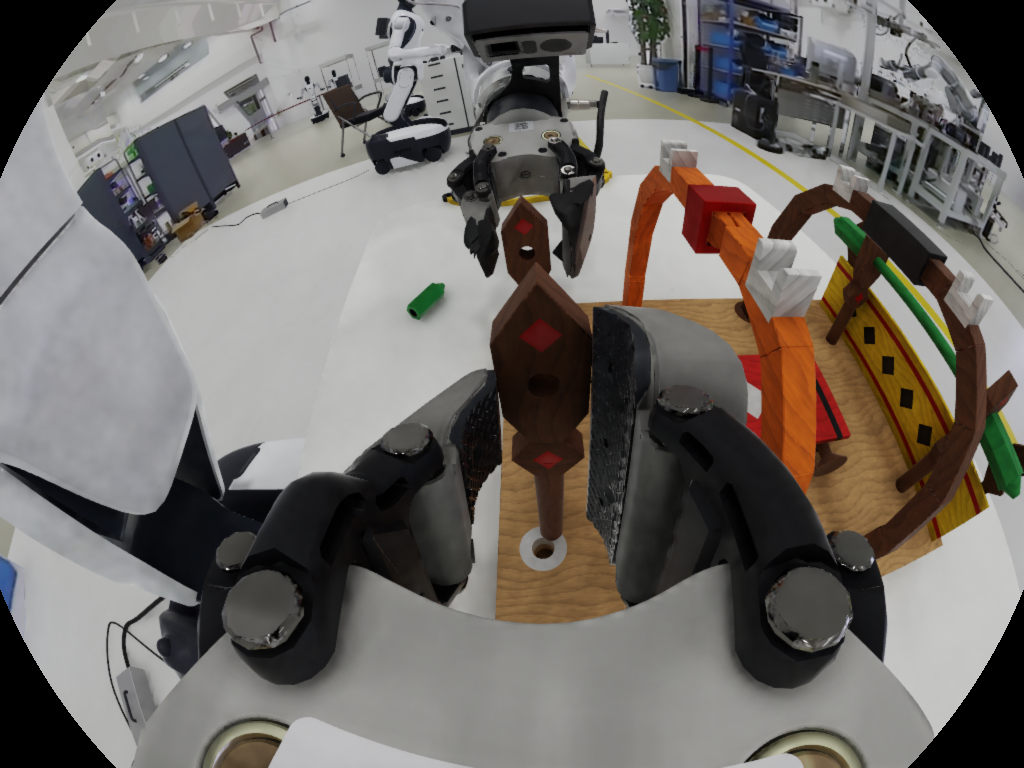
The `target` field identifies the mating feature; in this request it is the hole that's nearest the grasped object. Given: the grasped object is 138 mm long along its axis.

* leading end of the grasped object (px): (551, 533)
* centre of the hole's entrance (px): (543, 548)
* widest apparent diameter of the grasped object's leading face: 19 px
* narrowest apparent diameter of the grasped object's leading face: 17 px
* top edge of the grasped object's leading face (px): (551, 524)
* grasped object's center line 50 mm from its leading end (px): (549, 483)
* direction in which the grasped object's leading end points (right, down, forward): [0.10, 0.71, 0.70]
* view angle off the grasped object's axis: 22°
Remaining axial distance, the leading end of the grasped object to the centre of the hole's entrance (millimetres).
Can't tell exactly when looking along the axis: roughly 0 to 13 mm. A look from the side would settle it.
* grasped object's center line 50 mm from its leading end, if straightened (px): (546, 496)
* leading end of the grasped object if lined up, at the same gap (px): (542, 544)
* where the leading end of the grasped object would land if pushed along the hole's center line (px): (552, 536)
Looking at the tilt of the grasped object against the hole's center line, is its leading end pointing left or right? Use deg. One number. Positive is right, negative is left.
-1
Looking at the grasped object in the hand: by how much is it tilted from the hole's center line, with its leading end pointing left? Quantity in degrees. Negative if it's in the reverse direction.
1
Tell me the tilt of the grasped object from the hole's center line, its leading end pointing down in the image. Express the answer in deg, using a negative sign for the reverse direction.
6
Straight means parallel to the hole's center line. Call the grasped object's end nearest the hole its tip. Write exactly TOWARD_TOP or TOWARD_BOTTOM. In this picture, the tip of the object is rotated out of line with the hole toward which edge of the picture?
TOWARD_BOTTOM
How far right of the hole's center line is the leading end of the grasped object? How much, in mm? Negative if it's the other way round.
4.7
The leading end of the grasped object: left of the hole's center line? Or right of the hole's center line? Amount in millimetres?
right, 4.7 mm
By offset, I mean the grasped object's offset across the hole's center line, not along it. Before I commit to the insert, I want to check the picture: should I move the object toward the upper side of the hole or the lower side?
Move it toward the lower side in the picture.
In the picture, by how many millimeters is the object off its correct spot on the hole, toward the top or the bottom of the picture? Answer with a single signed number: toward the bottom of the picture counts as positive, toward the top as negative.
-5.8 mm
